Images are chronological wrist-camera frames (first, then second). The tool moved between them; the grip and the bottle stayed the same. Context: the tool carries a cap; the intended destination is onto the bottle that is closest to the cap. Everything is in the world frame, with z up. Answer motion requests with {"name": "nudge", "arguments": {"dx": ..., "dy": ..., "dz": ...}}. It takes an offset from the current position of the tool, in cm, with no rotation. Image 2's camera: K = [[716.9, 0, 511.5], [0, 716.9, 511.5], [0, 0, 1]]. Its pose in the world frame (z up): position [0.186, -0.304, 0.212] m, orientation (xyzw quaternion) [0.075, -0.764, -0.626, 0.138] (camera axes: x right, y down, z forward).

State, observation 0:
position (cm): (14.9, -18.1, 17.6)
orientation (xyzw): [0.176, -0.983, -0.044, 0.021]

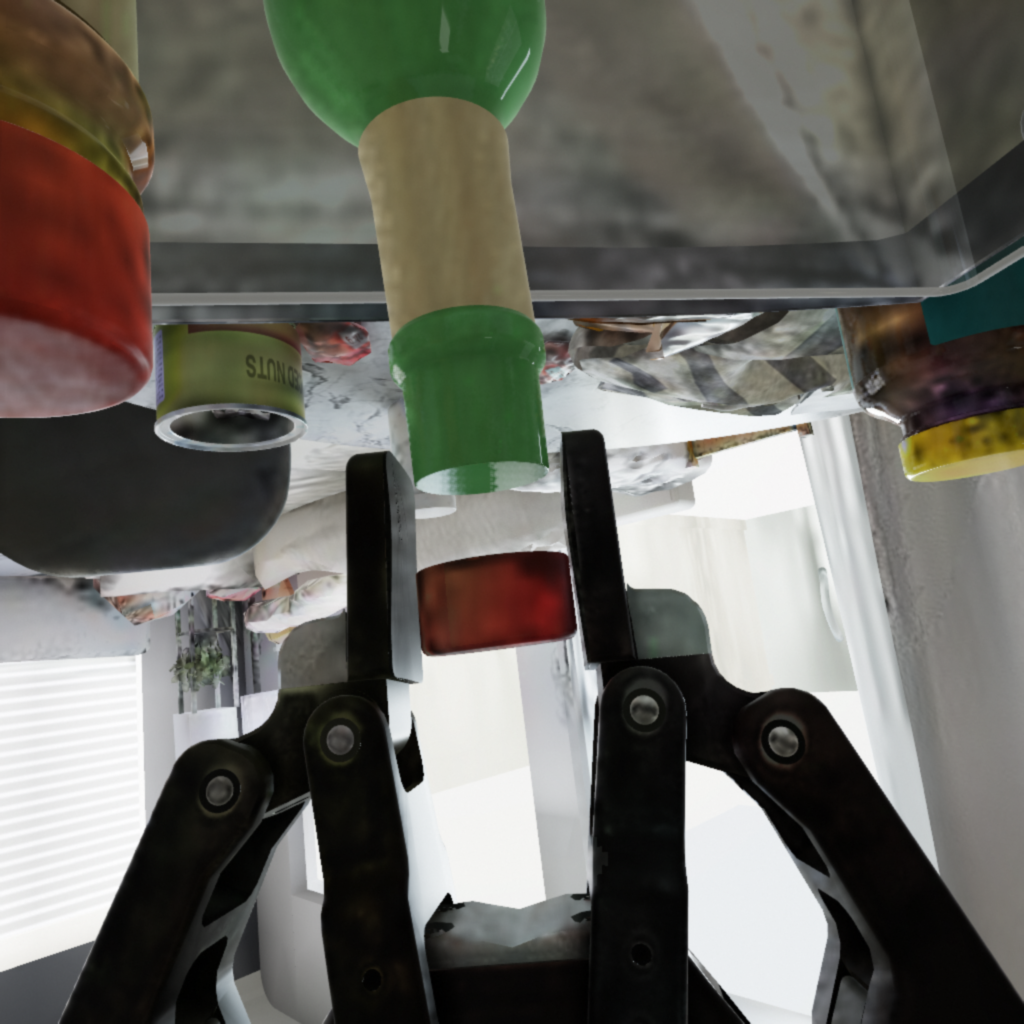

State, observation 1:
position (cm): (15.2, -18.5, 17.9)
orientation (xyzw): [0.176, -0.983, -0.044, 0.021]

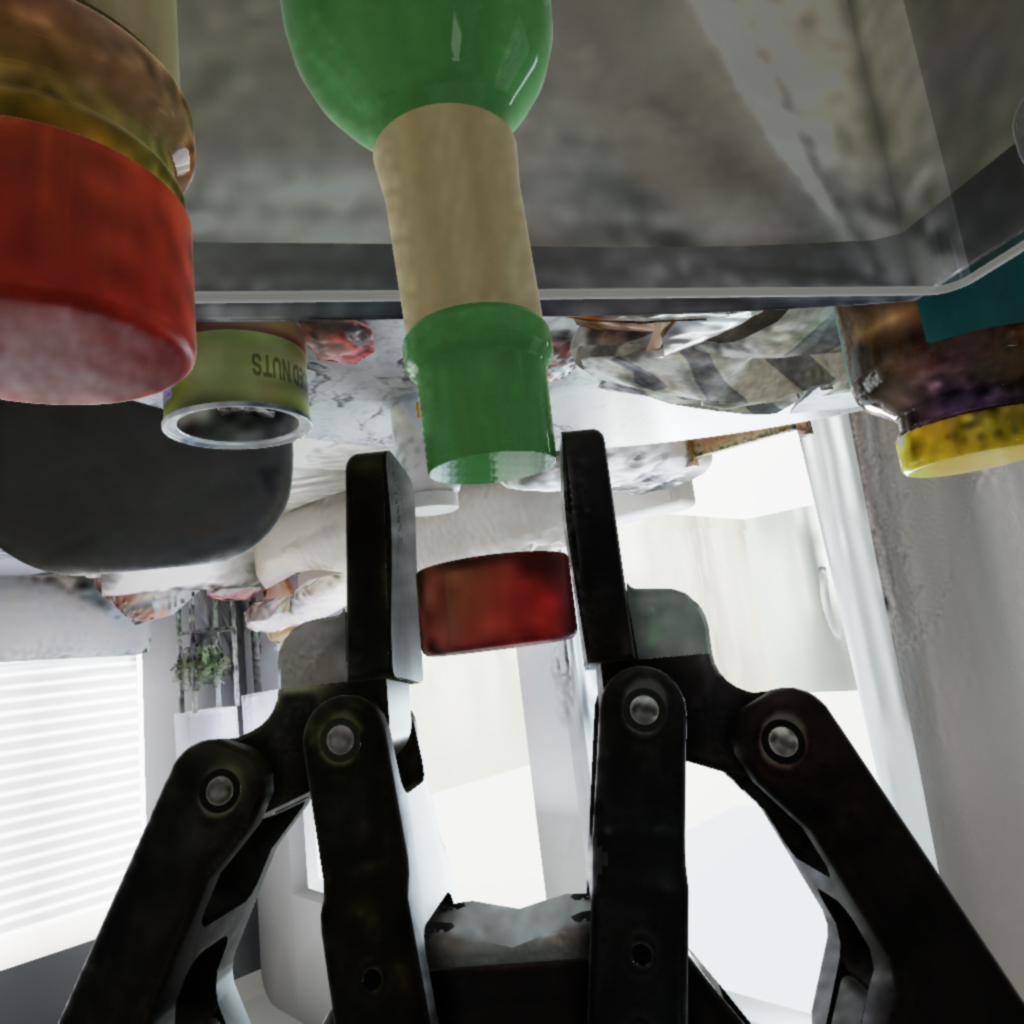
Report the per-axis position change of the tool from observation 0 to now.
(0.3, -0.4, 0.3)
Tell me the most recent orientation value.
[0.176, -0.983, -0.044, 0.021]
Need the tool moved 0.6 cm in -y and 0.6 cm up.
{"name": "nudge", "arguments": {"dx": 0.0, "dy": -0.6, "dz": 0.6}}
